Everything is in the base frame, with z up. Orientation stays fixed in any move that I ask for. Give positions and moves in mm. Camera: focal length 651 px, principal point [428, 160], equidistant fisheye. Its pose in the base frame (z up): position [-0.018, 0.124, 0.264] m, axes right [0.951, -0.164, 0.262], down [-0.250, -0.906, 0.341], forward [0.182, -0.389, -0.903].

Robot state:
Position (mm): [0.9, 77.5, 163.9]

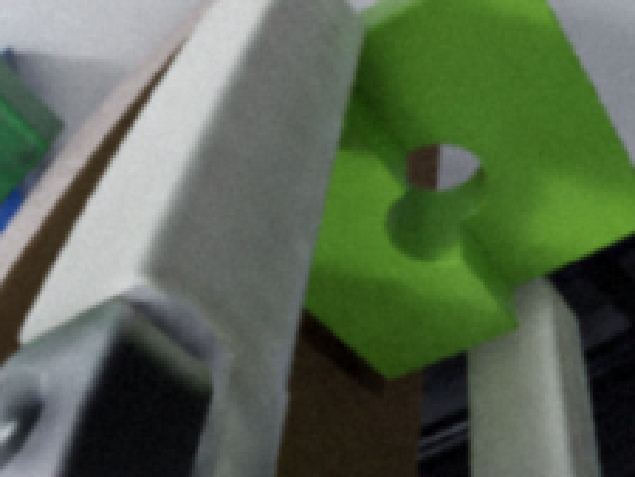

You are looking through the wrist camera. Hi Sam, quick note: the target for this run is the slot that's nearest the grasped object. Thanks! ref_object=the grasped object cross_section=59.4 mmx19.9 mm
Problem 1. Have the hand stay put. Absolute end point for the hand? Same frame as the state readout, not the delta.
[0.9, 77.5, 163.9]
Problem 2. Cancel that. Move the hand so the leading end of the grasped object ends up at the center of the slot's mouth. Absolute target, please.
[-2.1, 67.0, 154.4]
